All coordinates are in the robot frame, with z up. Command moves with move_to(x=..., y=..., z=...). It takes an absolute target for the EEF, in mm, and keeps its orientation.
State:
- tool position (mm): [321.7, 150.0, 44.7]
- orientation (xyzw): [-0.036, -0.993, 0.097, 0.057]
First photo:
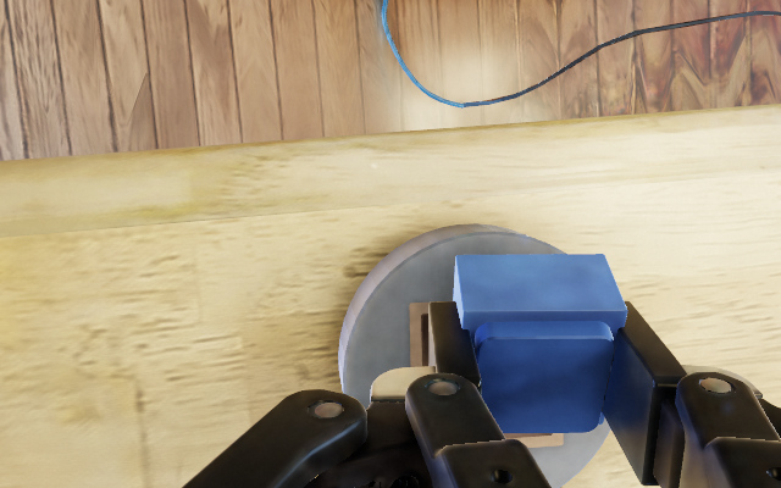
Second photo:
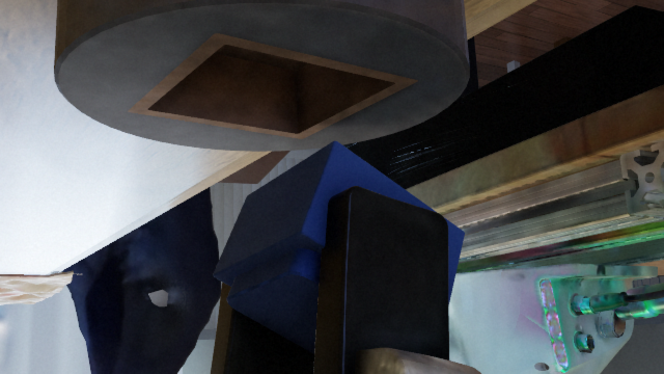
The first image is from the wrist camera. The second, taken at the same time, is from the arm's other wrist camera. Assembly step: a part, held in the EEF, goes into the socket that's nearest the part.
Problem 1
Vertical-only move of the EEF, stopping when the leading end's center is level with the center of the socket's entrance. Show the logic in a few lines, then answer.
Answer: Now at [321.7, 150.0, 44.7]
Move by [0.0, 0.0, -19.3]
x: 321.7 + 0.0 = 321.7
y: 150.0 + 0.0 = 150.0
z: 44.7 - 19.3 = 25.4
Answer: move_to(x=321.7, y=150.0, z=25.4)

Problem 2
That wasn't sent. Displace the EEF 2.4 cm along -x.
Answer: move_to(x=297.7, y=150.0, z=44.7)
